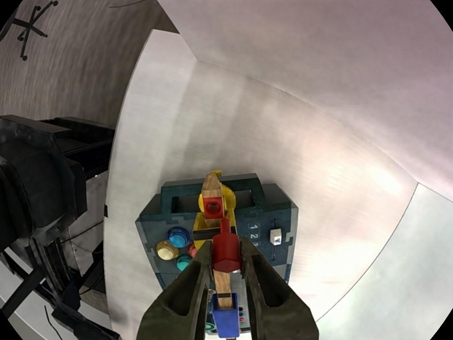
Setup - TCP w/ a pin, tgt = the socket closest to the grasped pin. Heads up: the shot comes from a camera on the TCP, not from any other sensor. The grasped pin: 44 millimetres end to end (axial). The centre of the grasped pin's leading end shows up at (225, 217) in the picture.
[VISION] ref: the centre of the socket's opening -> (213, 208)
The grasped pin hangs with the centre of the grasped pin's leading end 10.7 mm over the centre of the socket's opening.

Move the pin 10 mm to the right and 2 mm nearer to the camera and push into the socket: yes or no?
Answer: No. That move goes the wrong way. Swing the pin's tail end 15° nearer to the camera, pivoting on its leading end. Shift the pin 10 mm to the left and 2 mm nearer to the camera. Then guide it straight in.
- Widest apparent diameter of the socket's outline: 14 px
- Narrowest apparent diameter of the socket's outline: 12 px
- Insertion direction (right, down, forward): [-0.03, -0.26, 0.97]
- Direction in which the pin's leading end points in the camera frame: [-0.03, -0.50, 0.87]
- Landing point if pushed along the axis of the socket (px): (225, 210)
